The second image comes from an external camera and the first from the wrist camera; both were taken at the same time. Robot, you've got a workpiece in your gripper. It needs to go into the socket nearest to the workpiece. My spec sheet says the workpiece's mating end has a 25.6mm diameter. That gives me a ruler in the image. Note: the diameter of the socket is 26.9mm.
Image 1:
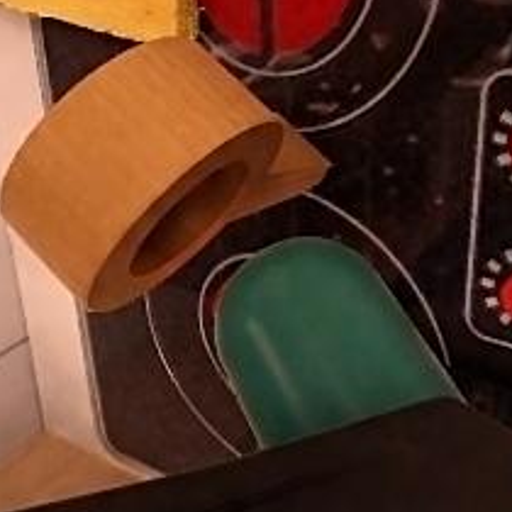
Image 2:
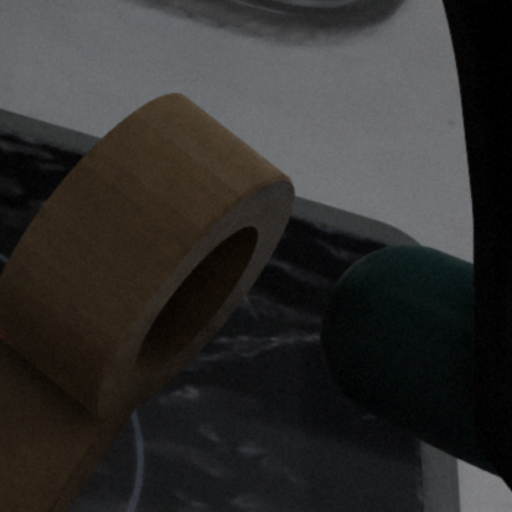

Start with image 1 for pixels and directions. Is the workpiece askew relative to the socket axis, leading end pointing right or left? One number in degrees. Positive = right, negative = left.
13

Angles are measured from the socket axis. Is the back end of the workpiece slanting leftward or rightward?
It slants leftward.

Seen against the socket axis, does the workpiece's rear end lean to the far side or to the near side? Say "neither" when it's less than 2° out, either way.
near side

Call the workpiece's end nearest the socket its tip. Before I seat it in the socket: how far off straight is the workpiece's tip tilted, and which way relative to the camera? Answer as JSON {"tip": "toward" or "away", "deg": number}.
{"tip": "away", "deg": 13}

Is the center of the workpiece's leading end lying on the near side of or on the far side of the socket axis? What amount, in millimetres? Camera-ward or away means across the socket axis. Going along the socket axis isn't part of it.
13 mm to the near side

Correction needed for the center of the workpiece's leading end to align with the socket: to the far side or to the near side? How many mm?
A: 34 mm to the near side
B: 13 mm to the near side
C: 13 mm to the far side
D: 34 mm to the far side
C

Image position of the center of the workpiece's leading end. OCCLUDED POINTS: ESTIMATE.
(263, 258)

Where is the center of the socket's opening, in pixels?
(192, 218)

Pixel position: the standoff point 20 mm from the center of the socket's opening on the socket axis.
(276, 303)

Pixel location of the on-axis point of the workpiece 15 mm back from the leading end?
(316, 344)

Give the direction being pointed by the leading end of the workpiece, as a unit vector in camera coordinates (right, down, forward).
[-0.51, -0.75, 0.42]

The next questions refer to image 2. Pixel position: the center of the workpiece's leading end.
(336, 303)

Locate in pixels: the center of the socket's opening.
(197, 300)

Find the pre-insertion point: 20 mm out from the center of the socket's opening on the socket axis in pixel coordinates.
(303, 386)

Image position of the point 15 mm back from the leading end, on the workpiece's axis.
(425, 341)

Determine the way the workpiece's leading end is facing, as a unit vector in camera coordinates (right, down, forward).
[-0.81, -0.35, 0.47]

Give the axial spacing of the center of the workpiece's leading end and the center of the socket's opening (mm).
15

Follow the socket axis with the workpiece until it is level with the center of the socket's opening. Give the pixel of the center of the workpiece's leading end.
(256, 239)

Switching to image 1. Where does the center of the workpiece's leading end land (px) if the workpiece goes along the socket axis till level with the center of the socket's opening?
(193, 188)
